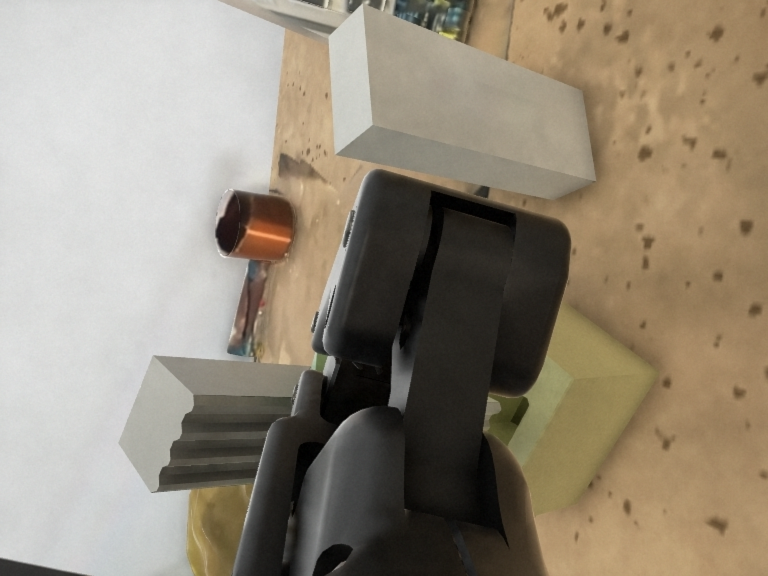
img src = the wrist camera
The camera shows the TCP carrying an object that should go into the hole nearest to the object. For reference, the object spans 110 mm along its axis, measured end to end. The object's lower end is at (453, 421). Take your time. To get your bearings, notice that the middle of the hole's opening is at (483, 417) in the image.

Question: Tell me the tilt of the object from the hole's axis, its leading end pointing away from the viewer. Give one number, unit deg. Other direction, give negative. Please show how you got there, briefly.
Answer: If it were straight, the object would be seen about 48° from end-on
It's seen about 40° from end-on
Its rear end leans 48 - 40 = 8° toward the viewer, so its leading end points away from the viewer
Final answer: 8
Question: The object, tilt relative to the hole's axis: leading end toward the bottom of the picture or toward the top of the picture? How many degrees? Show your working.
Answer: Leading end at (453, 421)
50 mm back along its center line: (347, 422)
If it were straight, that would be at (336, 435)
The difference has a component of 11.8 px toward the top of the picture
At about 3.3 px/mm, that's 11.8 / 3.3 = 3.6 mm
Its rear end leans asin(3.6 / 50) = 4° that way, so its leading end points toward the bottom of the picture
Final answer: down, 4 degrees
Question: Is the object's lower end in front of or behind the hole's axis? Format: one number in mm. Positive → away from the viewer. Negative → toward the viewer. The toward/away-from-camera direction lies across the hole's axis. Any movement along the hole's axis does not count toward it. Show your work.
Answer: Leading end at (453, 421), hole at (483, 417)
Gap along the axis ≈ 7.8 mm
Pushed straight in, it lands at (469, 419)
Its miss has a component of 14.1 px away from the viewer
Scale that way ≈ 1.91 px/mm
Offset = 14.1 / 1.91 = 7.4 mm
Final answer: 7.4
